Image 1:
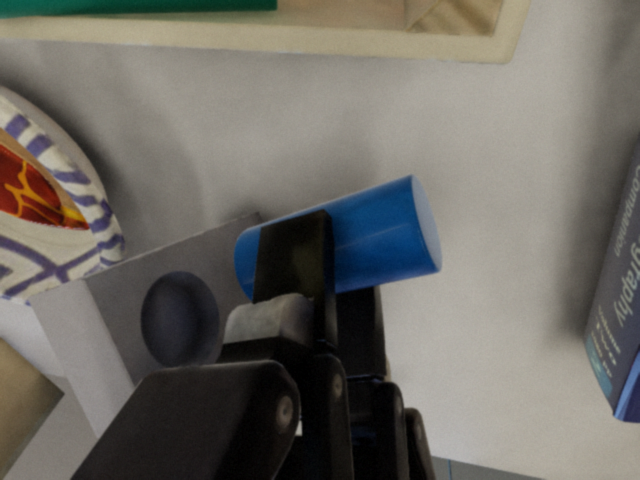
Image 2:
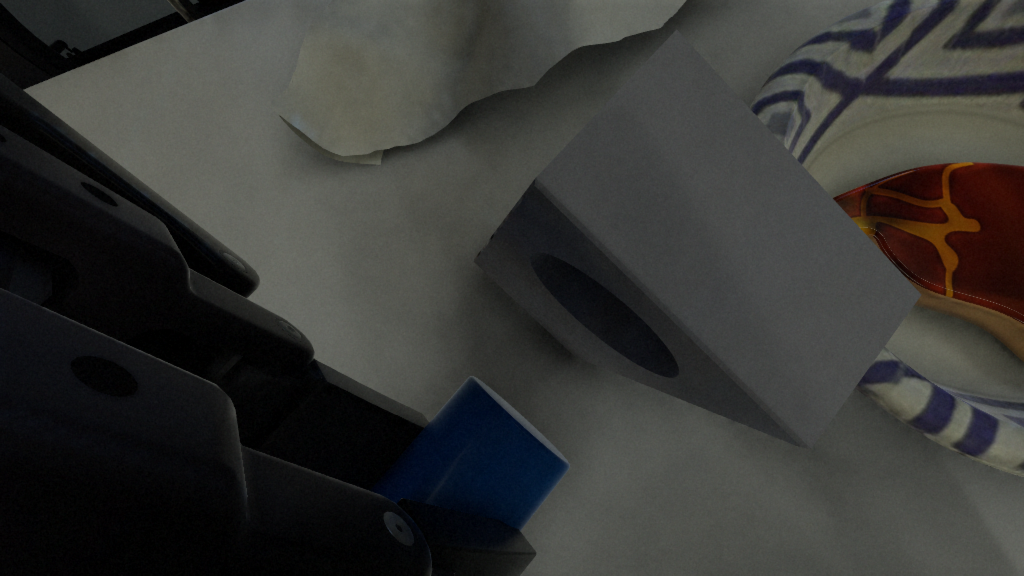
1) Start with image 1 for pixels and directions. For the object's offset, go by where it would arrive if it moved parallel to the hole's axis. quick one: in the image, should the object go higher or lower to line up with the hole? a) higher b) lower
b
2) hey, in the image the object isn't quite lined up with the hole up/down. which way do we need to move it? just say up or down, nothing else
down
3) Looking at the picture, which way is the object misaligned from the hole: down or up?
Up
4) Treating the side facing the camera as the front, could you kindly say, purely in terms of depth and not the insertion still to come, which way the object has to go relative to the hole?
Toward the front
